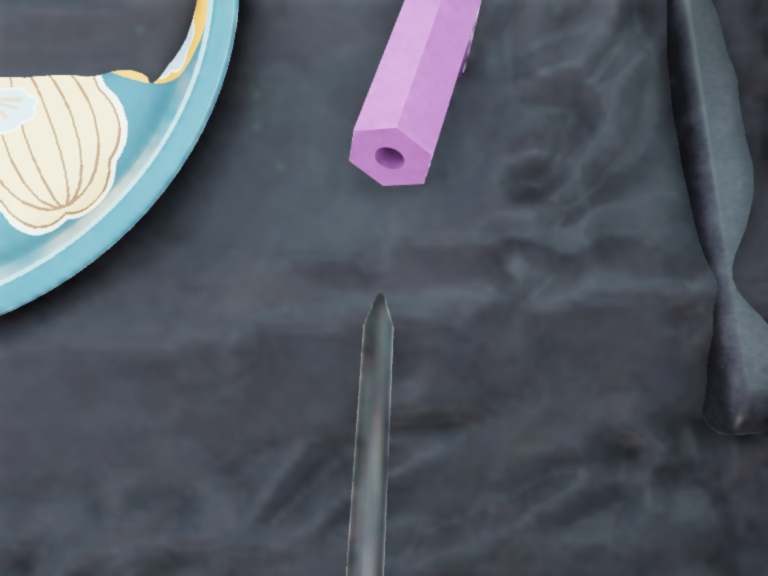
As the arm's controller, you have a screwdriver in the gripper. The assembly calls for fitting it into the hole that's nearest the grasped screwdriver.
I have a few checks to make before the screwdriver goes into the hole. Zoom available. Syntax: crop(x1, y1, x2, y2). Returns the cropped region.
crop(220, 60, 600, 440)
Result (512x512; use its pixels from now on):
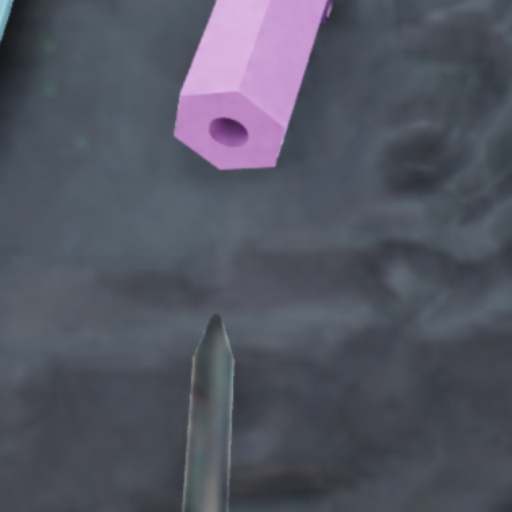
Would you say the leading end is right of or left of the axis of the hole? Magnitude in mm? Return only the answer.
7 mm right
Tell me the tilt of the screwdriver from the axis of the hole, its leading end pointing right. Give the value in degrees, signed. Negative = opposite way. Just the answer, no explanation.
-11.4
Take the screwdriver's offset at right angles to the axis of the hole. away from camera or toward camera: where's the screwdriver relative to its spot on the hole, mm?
away from camera, 2 mm
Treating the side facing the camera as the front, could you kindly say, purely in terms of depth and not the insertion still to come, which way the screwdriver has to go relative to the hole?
Toward the front
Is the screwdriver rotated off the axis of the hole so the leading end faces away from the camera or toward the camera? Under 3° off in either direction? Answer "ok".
away
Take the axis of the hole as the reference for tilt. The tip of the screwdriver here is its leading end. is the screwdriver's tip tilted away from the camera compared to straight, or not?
yes
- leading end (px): (215, 317)
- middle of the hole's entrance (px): (228, 132)
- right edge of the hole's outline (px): (248, 139)
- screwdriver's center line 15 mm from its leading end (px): (210, 412)
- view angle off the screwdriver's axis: 53.4°
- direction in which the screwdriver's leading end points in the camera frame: [0.04, -0.80, 0.61]
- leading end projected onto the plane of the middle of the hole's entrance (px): (267, 156)
